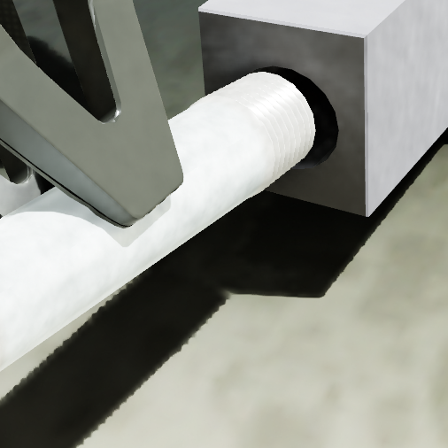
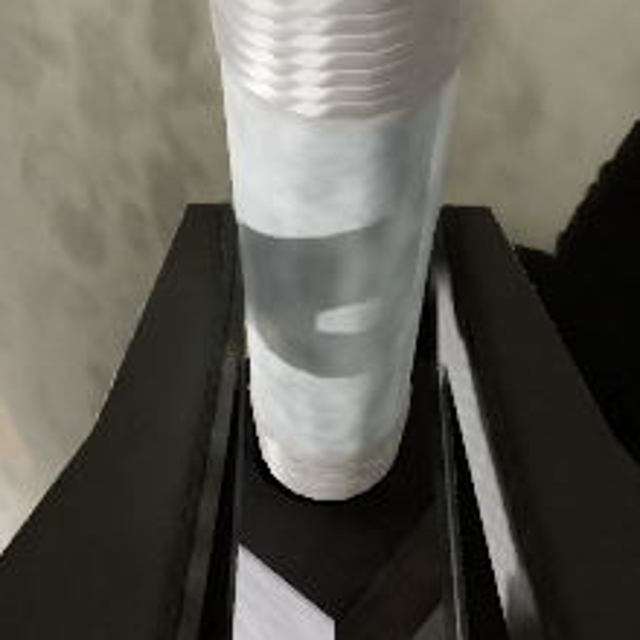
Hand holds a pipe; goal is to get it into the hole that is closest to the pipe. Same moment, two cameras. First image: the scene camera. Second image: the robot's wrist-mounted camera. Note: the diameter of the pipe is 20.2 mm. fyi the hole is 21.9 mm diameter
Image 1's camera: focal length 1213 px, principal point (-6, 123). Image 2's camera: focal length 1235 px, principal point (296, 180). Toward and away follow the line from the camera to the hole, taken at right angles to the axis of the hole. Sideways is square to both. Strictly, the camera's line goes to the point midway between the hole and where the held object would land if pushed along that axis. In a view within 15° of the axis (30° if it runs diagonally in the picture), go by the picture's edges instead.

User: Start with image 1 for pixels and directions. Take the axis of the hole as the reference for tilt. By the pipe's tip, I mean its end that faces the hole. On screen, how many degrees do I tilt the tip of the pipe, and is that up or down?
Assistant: 6°, up
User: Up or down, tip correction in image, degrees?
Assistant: Up 6°
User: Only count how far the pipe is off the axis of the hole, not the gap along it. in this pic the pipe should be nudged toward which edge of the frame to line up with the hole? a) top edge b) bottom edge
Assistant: b
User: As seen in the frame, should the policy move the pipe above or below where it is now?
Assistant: Below
